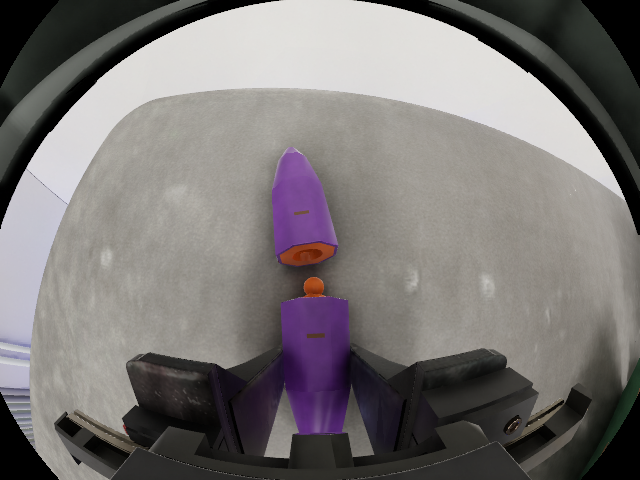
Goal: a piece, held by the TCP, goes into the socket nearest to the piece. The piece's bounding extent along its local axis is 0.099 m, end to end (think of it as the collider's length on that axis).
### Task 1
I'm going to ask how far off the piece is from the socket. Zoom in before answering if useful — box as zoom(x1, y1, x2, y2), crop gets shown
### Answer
zoom(220, 220, 350, 350)
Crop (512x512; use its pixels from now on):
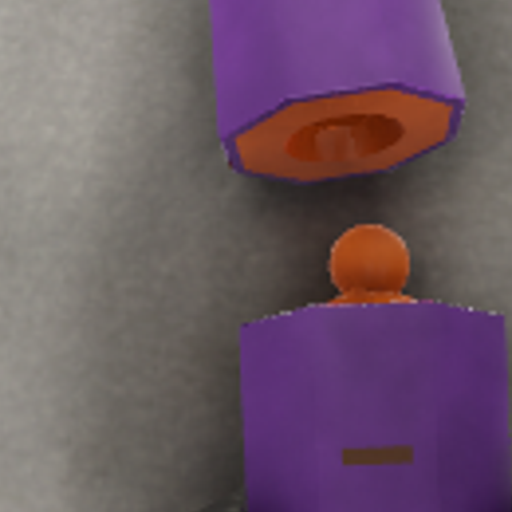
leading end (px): (368, 226)
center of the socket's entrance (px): (344, 138)
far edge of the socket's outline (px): (348, 158)
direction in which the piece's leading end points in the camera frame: [-0.05, -0.89, 0.45]
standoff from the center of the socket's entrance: 12.8 mm
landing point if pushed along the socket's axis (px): (353, 141)

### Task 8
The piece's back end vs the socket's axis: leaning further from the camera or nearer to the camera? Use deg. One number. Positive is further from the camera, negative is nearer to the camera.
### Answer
-3

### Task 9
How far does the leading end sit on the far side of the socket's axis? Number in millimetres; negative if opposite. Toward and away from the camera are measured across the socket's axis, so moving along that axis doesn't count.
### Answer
+1.9

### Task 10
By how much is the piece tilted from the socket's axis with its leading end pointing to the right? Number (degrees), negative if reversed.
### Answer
+7

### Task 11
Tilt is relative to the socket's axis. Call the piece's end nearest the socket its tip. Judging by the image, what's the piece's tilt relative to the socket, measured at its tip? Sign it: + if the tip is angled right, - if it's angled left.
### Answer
7°
